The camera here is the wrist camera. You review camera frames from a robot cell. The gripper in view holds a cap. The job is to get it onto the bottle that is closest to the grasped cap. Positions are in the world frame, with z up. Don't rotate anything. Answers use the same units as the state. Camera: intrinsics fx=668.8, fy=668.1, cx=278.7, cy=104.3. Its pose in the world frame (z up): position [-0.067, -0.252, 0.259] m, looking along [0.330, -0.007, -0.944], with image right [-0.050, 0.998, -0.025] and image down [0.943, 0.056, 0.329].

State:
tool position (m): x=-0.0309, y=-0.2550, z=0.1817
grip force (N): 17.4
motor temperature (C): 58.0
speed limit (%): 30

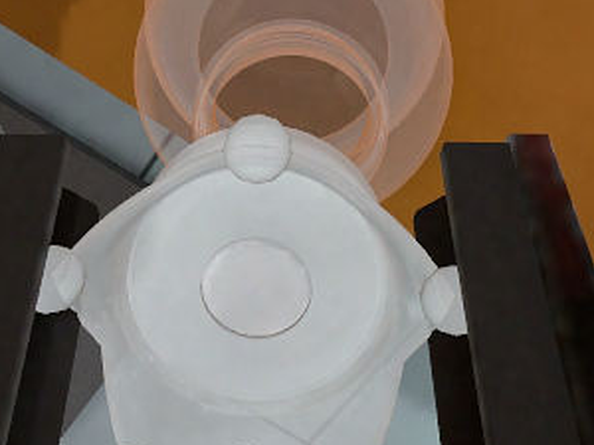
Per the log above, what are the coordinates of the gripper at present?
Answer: x=-0.0309, y=-0.2550, z=0.1817
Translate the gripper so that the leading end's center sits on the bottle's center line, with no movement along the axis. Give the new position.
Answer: x=-0.0385, y=-0.2513, z=0.1817
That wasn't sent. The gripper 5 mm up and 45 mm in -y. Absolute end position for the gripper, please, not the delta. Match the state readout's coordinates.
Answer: x=-0.0309, y=-0.3000, z=0.1867
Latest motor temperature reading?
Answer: 58.0 C
